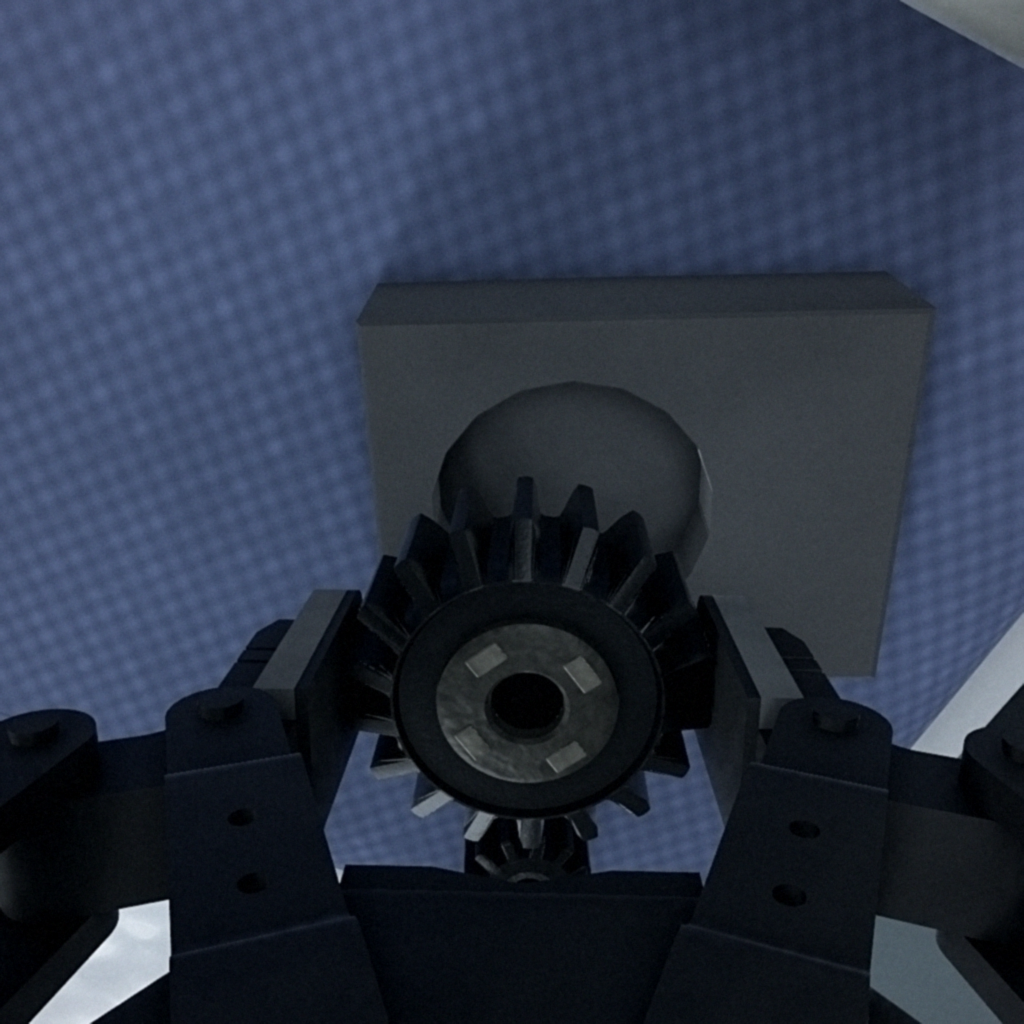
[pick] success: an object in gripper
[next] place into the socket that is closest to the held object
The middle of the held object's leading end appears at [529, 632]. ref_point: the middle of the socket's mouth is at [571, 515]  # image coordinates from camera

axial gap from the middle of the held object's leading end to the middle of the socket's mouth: 37.1 mm
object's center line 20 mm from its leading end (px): [527, 698]
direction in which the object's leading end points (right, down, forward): [0.03, -0.34, 0.94]
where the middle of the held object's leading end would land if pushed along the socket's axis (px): [529, 524]
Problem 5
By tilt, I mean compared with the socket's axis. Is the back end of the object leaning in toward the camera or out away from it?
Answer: toward
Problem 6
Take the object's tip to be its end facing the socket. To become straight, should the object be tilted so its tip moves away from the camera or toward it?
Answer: It should be tilted so its tip moves toward the camera.
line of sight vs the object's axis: 26.8°
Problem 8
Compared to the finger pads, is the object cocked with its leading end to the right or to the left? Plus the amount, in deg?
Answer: right, 0.1°
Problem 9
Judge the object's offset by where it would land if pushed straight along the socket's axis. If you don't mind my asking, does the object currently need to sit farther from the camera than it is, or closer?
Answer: closer
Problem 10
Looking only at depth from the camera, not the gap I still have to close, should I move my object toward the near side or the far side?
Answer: Toward the near side.
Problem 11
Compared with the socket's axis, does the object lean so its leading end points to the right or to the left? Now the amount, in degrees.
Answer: right, 0.3°
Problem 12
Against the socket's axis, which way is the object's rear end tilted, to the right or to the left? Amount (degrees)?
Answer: left, 0.3°
